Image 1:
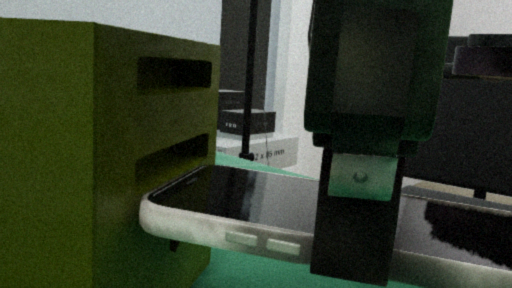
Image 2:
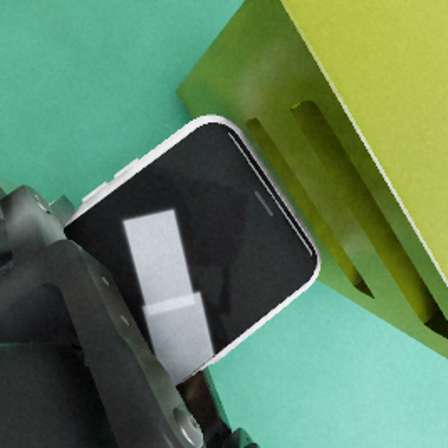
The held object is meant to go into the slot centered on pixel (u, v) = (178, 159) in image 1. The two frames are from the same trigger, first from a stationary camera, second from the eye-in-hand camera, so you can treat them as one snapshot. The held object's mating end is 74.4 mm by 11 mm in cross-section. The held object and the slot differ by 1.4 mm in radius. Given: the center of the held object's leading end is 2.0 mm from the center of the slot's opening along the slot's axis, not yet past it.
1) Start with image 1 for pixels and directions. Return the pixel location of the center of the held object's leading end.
(171, 190)
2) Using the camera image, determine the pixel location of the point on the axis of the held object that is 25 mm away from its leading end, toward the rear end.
(232, 201)
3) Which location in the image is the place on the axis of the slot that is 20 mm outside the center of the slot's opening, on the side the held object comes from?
(224, 164)
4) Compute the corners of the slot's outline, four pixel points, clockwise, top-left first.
(135, 159), (208, 131), (207, 158), (134, 199)
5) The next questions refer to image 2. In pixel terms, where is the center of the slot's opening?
(311, 213)
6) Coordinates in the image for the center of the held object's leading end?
(277, 188)
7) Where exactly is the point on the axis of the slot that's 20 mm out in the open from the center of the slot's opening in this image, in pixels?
(267, 249)
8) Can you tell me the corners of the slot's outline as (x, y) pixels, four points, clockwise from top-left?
(242, 121), (256, 116), (377, 300), (353, 288)
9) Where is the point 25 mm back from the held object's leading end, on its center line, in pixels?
(222, 230)
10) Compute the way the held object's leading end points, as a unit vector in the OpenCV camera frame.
[0.79, -0.60, 0.06]
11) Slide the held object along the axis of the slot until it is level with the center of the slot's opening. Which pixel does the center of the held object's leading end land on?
(281, 184)
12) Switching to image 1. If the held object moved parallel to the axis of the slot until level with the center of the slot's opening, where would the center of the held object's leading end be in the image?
(166, 189)
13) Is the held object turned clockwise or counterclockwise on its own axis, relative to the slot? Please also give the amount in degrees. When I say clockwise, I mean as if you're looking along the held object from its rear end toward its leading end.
0 degrees
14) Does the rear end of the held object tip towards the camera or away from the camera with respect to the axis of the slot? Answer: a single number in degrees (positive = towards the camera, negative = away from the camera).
-1
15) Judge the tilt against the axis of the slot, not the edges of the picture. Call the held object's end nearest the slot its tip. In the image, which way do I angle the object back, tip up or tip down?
Tip down
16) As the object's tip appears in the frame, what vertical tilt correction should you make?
Tip tilted down
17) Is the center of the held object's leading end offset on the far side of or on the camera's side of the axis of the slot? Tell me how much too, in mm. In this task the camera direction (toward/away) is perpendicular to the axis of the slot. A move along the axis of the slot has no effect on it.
8.5 mm to the camera's side
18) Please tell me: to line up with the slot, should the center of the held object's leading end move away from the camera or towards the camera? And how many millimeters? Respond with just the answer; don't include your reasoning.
8.5 mm away
